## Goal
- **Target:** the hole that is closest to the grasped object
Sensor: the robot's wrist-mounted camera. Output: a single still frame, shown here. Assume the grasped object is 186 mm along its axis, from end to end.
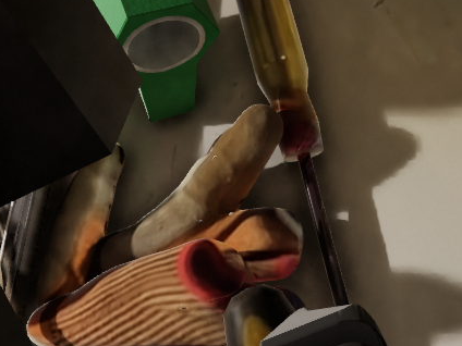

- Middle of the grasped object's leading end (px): (246, 288)
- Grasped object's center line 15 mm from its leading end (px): (263, 331)
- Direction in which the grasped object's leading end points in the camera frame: [-0.38, -0.87, 0.30]
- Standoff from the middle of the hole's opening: 99.1 mm
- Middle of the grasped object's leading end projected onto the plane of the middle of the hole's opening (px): (159, 57)
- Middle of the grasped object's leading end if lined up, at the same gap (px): (256, 283)
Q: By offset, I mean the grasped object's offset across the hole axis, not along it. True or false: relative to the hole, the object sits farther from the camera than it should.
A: True
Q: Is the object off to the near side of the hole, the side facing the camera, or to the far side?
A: far
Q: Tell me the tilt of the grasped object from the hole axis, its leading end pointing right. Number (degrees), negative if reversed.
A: -0.9
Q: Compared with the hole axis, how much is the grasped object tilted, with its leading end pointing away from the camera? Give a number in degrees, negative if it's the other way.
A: 0.2
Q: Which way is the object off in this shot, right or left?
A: It's off to the left.
